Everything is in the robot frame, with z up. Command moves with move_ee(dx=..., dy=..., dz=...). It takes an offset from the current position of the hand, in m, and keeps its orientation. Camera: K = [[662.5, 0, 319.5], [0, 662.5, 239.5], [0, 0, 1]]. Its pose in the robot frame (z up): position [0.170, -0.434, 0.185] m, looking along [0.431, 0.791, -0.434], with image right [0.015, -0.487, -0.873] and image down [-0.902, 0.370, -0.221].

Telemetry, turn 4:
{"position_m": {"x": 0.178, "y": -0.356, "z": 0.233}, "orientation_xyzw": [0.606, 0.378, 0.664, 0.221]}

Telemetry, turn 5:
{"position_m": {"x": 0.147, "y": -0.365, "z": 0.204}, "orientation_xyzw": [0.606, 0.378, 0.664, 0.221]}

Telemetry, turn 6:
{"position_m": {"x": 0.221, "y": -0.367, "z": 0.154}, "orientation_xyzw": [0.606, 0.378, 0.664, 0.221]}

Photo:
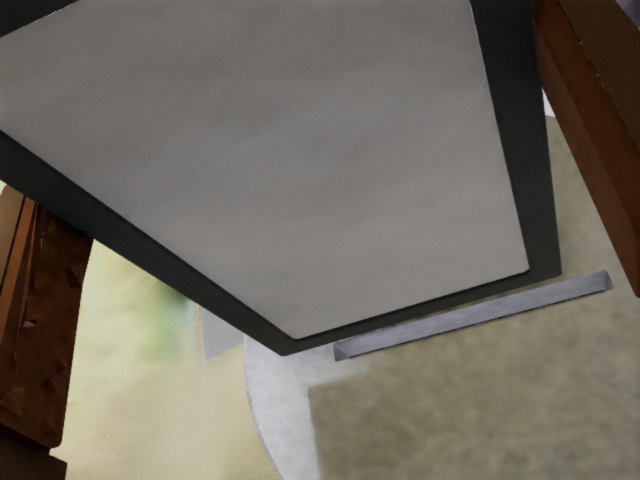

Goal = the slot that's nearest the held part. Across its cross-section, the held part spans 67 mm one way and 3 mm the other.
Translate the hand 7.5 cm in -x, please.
move_ee(dx=-0.075, dy=0.000, dz=0.000)
